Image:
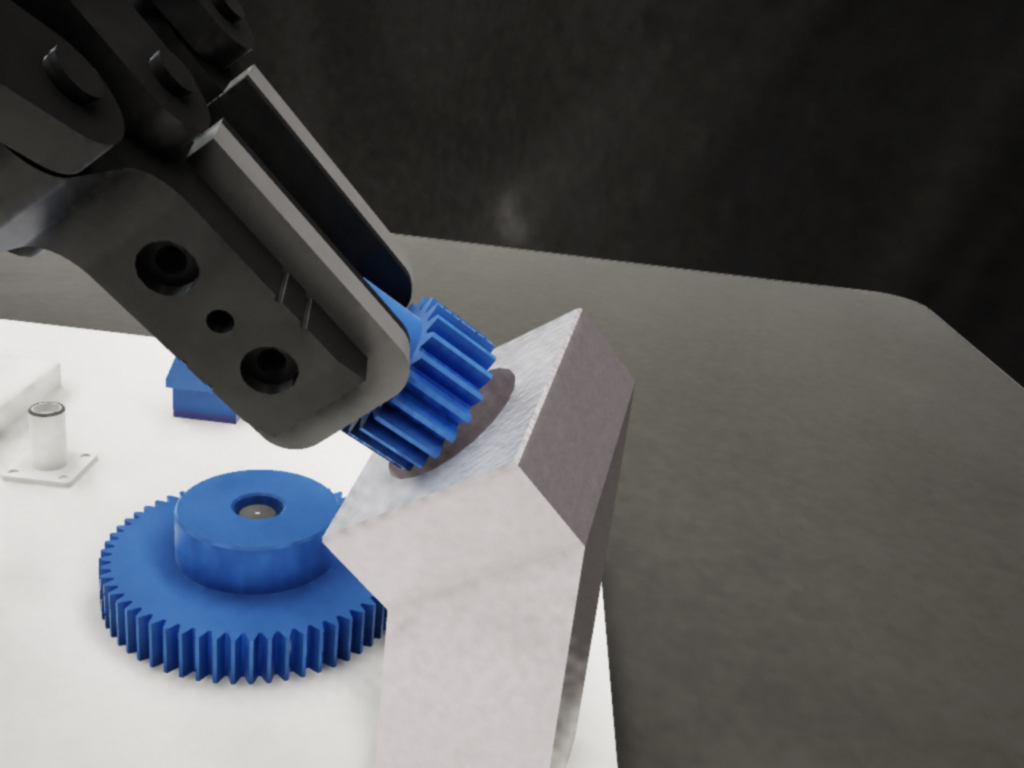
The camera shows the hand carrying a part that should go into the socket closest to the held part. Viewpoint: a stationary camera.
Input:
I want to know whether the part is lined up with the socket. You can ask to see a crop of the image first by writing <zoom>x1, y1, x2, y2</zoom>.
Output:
<zoom>350, 310, 590, 550</zoom>
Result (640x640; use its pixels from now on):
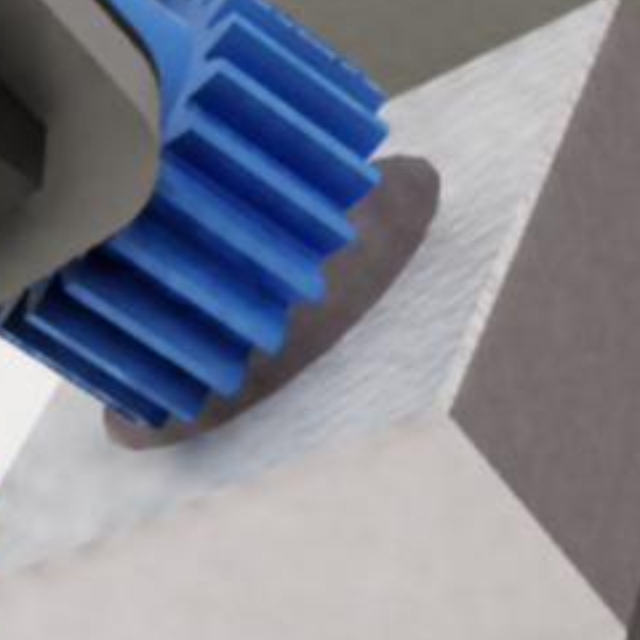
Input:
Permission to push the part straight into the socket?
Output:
No. Tilt the part's tail end 15 degrees to the right and 3 degrees further from the camera, pivoting on its leading end. Shift the part 1.0 mm to the left and 3.5 mm further from the camera. Then guide it straight in.
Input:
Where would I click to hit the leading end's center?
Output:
(251, 248)
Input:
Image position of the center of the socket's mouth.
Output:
(269, 297)
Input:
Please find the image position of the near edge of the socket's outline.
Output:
(319, 358)
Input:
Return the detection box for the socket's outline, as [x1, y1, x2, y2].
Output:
[104, 156, 440, 450]
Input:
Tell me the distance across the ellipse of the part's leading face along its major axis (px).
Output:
415 px
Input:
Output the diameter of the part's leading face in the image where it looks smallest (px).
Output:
153 px
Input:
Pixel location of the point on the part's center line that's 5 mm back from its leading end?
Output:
(178, 198)
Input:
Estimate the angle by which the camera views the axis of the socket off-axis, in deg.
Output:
70 degrees
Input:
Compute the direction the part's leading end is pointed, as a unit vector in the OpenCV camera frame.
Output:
[0.74, 0.53, 0.41]
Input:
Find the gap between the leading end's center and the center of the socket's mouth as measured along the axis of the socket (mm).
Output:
4.1 mm
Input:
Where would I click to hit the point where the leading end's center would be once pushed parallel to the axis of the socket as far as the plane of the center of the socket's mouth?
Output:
(297, 303)
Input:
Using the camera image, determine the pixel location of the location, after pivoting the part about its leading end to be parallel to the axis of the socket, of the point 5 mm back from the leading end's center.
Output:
(194, 179)
